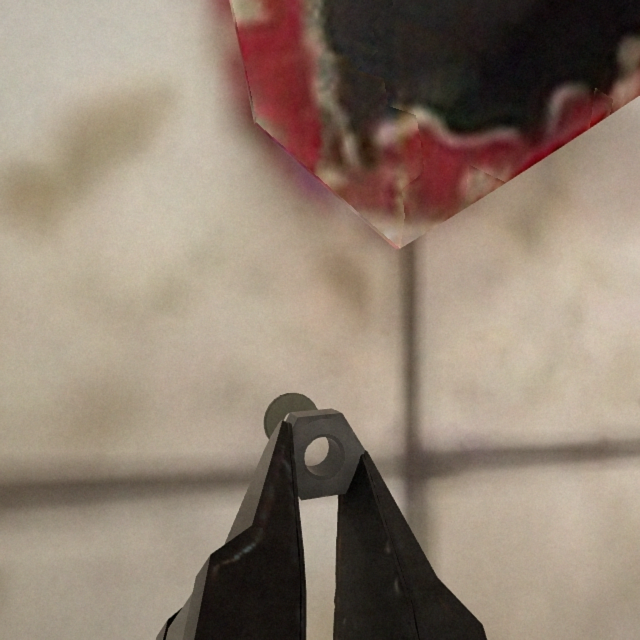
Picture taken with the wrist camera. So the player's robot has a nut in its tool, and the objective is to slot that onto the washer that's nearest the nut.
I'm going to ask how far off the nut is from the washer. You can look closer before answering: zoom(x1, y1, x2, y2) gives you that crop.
zoom(170, 350, 360, 540)
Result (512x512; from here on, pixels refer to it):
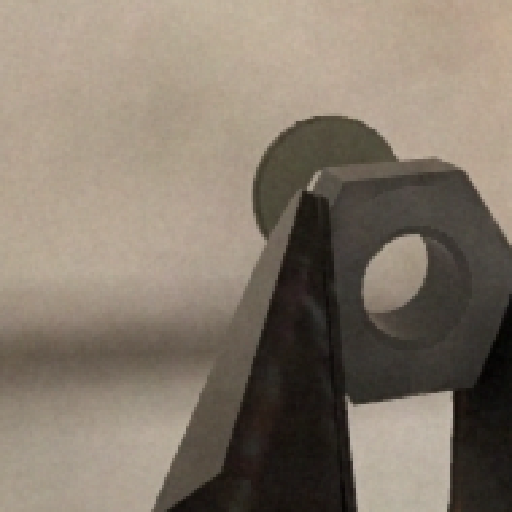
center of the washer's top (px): (332, 194)
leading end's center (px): (380, 262)
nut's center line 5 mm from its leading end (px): (400, 278)
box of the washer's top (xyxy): [256, 114, 405, 274]
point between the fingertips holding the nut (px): (394, 233)
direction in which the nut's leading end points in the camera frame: [-0.30, 0.05, 0.95]
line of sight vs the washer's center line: 18°
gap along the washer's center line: 33.5 mm
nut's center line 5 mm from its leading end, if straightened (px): (404, 271)
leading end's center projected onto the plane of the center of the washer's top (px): (268, 221)
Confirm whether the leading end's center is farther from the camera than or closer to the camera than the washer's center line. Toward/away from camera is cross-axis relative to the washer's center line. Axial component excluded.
closer
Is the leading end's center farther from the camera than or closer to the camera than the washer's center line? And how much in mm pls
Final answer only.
5.7 mm closer
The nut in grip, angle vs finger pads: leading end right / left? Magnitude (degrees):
0°
